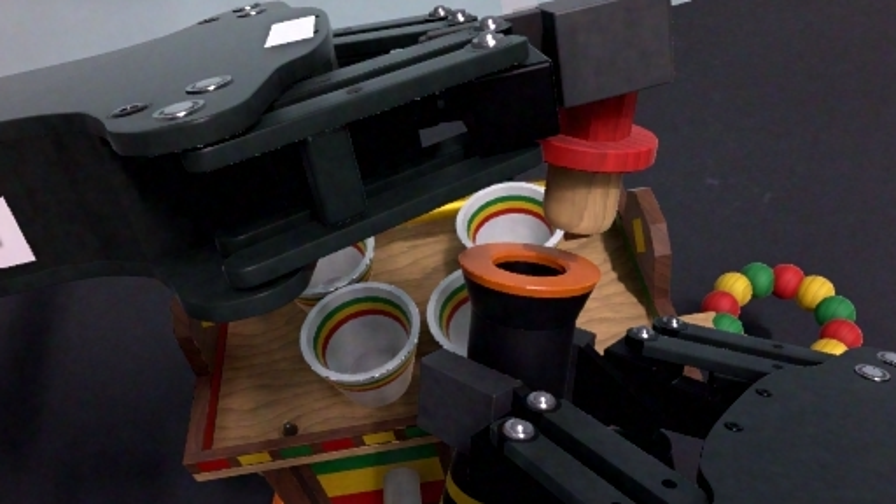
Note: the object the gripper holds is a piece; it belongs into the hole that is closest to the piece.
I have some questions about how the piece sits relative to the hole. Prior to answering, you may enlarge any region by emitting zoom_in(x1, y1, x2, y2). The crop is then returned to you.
zoom_in(450, 110, 700, 360)
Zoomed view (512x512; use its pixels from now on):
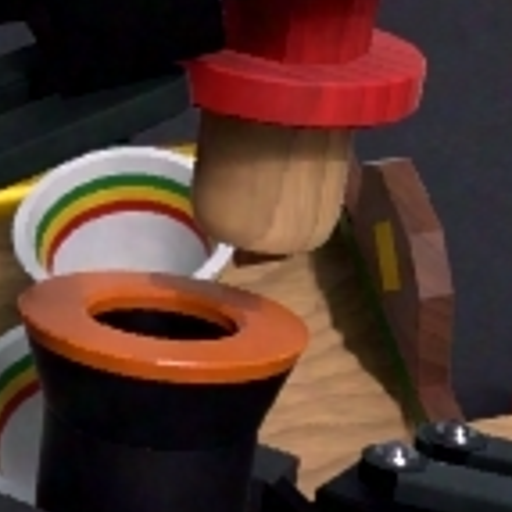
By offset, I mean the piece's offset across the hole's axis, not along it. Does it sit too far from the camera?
Yes.
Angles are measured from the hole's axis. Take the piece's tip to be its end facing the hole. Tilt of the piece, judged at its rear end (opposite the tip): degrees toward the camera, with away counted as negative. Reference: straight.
8°
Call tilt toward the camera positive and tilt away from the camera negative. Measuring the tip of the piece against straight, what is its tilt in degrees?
-8°
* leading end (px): [260, 228]
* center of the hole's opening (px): [163, 312]
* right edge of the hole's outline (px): [241, 323]
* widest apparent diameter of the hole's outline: 154 px
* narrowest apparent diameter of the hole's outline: 46 px
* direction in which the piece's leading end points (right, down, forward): [-0.07, 0.90, 0.43]
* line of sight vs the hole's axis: 72°
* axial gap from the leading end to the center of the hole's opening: 8.9 mm
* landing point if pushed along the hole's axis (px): [247, 318]
